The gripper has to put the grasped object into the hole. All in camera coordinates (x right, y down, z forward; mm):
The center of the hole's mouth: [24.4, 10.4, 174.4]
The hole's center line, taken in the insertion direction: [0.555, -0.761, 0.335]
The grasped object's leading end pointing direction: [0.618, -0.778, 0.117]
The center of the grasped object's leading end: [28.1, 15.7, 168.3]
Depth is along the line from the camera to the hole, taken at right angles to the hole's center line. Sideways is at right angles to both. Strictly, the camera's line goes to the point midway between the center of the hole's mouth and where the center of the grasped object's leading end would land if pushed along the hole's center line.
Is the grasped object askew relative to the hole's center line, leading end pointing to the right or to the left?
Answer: right
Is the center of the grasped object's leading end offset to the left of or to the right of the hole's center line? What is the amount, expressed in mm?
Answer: right, 6.9 mm
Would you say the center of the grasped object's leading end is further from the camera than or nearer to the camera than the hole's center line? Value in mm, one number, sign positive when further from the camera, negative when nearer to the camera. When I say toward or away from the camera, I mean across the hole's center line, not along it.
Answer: -3.8
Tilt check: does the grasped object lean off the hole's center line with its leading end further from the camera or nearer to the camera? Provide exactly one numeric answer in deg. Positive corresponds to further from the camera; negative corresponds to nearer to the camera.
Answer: -12
